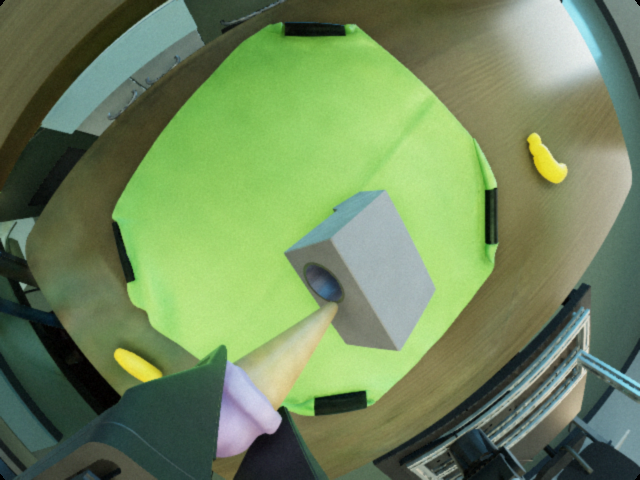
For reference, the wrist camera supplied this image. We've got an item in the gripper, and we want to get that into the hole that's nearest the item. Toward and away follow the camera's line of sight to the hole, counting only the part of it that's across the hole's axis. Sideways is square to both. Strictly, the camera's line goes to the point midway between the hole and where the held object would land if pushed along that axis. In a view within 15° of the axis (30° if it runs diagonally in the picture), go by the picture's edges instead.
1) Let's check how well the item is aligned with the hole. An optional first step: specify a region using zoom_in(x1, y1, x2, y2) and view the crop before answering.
zoom_in(200, 220, 430, 450)
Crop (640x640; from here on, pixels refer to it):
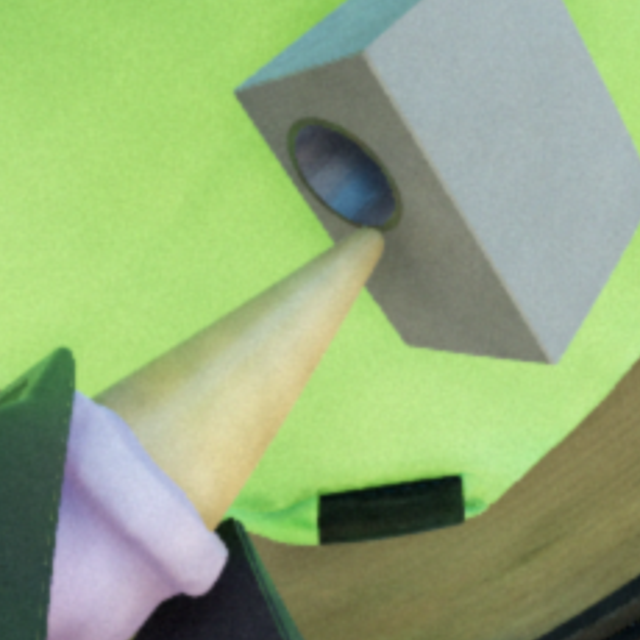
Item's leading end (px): [377, 232]
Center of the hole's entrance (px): [342, 177]
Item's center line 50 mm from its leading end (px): [175, 438]
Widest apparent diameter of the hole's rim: 126 px
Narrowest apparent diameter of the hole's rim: 64 px
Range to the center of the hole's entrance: 13.5 cm
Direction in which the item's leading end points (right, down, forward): [0.65, -0.57, 0.51]
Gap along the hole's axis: 2.0 mm
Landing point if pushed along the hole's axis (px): [384, 225]
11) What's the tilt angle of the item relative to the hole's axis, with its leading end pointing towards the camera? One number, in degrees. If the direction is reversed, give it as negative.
6
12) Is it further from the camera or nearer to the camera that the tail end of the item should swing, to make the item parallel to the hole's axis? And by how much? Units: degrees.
Nearer, 6 degrees
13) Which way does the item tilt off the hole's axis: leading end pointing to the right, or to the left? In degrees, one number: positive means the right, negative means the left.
0
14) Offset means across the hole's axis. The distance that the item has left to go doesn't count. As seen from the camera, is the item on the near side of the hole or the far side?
far
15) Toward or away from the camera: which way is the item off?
Away from the camera
